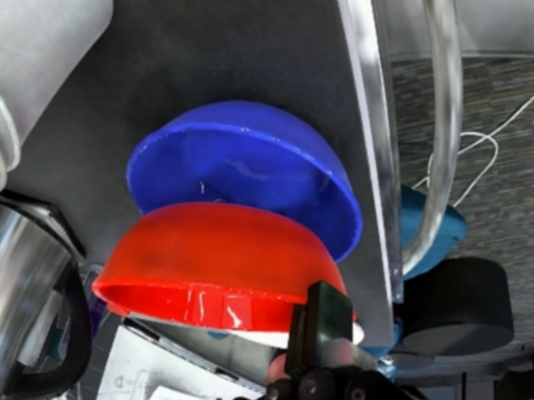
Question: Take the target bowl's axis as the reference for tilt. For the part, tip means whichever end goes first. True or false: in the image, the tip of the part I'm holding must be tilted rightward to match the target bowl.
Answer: True
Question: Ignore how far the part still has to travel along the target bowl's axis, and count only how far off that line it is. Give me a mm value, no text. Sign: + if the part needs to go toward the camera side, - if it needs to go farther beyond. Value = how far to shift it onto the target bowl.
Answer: 6.4
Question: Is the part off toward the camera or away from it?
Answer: away
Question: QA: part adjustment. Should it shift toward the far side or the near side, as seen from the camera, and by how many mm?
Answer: Near side, 6.4 mm
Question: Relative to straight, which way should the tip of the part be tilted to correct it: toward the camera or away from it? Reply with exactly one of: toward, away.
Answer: away
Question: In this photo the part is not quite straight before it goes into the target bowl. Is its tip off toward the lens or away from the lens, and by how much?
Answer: Toward the lens, 7°
